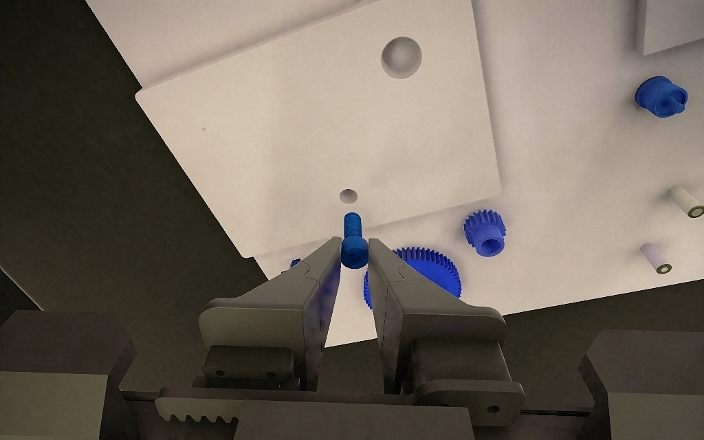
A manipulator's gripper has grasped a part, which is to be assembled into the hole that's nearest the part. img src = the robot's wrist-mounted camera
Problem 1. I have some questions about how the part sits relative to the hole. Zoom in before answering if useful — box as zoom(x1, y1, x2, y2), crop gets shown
zoom(290, 160, 400, 270)
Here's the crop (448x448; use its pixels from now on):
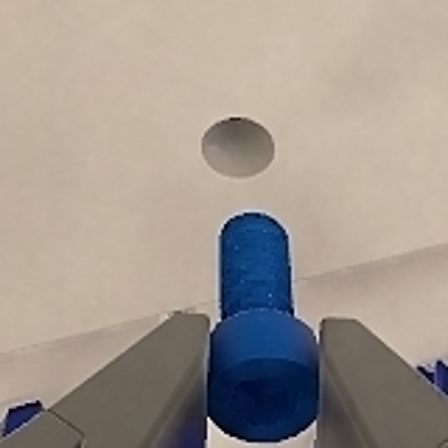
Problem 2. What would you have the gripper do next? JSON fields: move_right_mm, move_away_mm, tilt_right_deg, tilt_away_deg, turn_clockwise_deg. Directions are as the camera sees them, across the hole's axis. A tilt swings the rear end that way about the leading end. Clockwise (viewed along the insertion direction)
{"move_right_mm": -2.8, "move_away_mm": 1.8, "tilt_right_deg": -4, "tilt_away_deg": 0, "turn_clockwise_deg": 0}
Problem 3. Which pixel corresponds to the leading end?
x=253, y=239
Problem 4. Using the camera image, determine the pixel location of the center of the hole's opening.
x=237, y=149
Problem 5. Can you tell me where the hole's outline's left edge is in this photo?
x=202, y=146
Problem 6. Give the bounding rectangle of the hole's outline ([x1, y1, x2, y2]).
[202, 119, 273, 178]
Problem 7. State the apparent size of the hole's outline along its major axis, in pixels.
71 px
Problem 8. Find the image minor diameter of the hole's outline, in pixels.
59 px
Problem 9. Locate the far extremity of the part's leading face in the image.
x=251, y=266
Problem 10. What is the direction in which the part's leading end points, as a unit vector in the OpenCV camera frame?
[-0.03, -0.61, 0.79]
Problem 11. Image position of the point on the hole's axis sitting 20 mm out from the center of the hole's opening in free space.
x=229, y=243
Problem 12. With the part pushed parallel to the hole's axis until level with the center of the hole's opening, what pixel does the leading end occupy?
x=260, y=139
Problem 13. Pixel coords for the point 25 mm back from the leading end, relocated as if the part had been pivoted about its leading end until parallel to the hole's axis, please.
x=244, y=381
